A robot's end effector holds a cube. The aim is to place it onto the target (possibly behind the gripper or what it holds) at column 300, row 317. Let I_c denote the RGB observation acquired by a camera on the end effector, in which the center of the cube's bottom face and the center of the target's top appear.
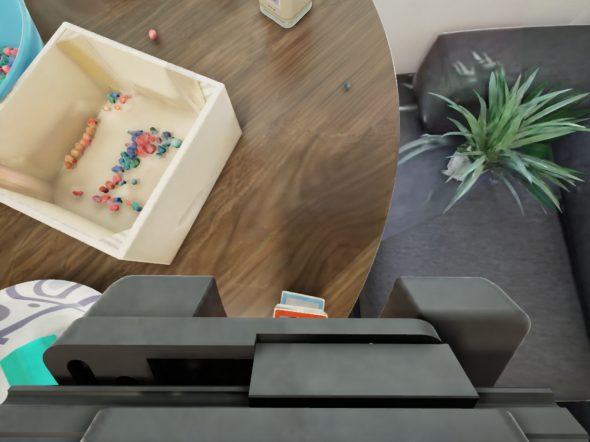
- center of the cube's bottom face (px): (296, 330)
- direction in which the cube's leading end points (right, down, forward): [0.00, 0.19, 0.98]
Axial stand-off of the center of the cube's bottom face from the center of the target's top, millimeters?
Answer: Hard to tell from nearly end-on: probably 2 to 22 mm. A side view would help.
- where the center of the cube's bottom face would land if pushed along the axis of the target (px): (296, 328)
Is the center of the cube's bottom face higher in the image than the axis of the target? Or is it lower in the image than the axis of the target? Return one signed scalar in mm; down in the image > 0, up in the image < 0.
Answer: 7.2
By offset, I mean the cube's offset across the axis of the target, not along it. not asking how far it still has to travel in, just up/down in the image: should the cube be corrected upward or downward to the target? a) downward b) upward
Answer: b
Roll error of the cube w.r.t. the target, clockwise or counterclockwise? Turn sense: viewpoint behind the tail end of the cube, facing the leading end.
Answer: counterclockwise
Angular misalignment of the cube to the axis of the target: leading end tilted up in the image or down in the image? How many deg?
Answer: Hard to tell from this view: probably between 30° up and 5° down. I'd look again from closer, or from another side.
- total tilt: 1°
